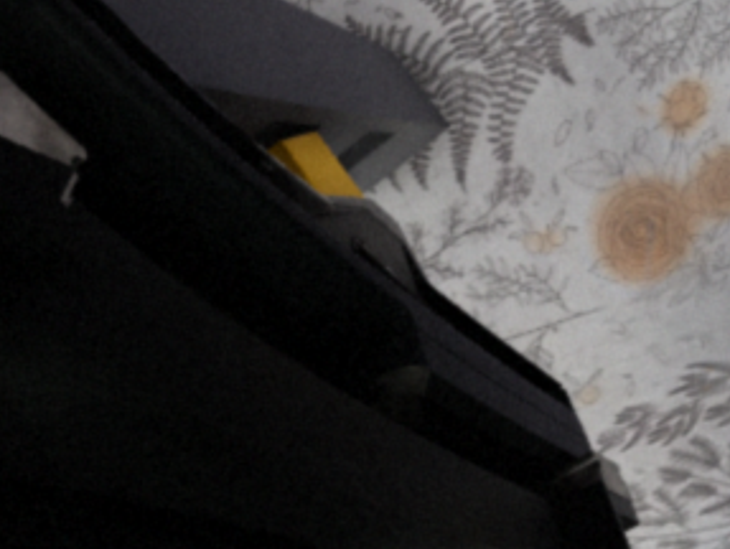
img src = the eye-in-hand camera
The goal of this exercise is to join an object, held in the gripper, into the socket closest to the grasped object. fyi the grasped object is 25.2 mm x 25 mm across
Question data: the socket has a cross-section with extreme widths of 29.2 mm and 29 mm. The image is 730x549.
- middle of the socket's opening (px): (257, 156)
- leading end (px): (261, 163)
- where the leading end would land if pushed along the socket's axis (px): (253, 151)
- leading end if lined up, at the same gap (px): (265, 168)
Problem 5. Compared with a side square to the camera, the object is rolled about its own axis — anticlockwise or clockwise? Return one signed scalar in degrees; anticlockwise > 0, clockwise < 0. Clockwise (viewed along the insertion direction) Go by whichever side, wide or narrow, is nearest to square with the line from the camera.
23
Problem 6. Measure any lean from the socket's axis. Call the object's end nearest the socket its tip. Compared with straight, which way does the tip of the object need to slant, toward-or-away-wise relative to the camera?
Away from the camera
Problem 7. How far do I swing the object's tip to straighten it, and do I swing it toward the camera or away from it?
8°, away from the camera
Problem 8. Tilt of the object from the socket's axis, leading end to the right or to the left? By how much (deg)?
3° left
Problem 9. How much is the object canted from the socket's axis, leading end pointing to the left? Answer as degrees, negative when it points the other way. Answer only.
3
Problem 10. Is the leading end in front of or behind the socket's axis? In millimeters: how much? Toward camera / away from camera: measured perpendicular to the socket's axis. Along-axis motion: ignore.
Unclear from this view: probably between 9.0 mm in front and 1.0 mm behind. I'd look again from closer, or from another side.
